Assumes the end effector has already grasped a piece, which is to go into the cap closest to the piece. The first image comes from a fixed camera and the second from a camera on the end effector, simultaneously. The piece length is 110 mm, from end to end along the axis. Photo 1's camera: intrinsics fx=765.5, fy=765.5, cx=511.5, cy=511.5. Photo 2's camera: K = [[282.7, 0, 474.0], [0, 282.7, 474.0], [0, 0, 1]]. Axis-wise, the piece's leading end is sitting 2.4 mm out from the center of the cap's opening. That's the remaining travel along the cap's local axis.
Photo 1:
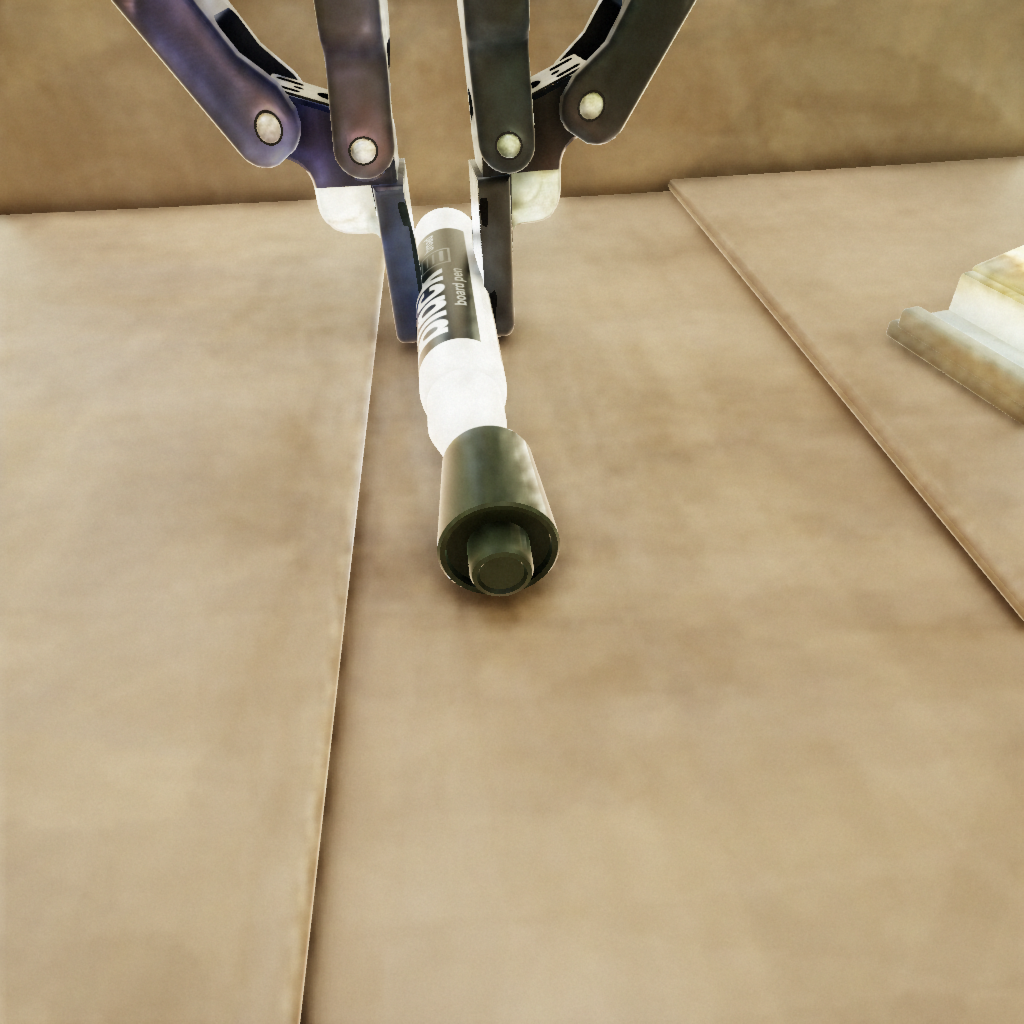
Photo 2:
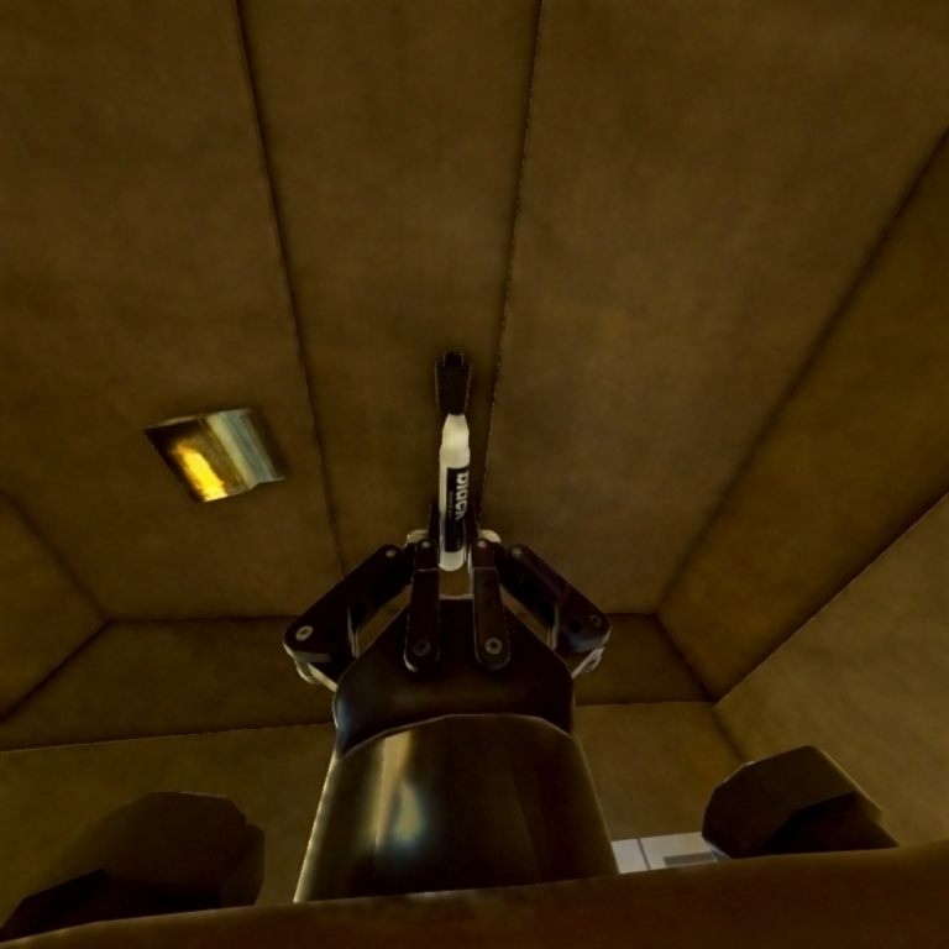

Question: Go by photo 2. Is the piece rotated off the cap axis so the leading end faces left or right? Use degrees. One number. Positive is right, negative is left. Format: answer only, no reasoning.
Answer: 0

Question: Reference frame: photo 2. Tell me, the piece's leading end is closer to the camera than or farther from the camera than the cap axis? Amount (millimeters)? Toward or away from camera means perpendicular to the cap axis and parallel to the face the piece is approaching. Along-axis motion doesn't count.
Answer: Farther, 0.3 mm

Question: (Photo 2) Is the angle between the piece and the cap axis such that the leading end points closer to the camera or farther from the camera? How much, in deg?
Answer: 0°

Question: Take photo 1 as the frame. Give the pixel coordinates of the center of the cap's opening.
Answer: (487,462)

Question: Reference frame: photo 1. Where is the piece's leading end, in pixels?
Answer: (471,457)

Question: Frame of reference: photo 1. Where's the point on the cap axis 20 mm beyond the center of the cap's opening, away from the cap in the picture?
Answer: (479,402)

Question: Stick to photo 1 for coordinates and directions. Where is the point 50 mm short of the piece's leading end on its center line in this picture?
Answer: (456,331)

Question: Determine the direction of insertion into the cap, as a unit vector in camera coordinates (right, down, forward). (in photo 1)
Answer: [0.10, 0.62, -0.77]

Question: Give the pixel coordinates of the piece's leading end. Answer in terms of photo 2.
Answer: (456,413)

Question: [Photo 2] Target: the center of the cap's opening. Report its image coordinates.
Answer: (451,409)

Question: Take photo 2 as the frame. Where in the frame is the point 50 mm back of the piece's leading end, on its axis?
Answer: (453,491)

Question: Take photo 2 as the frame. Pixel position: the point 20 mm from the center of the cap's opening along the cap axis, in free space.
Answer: (450,444)

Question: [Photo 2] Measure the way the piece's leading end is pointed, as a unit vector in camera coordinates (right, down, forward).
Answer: [0.07, -0.87, -0.48]

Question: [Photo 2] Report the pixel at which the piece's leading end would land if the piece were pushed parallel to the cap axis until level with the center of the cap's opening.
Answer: (456,409)

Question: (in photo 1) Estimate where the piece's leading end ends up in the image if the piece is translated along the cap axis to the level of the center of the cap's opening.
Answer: (471,465)

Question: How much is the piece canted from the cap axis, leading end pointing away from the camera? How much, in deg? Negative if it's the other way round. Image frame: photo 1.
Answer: 0

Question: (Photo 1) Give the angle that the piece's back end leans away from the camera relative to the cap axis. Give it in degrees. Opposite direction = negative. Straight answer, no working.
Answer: 0
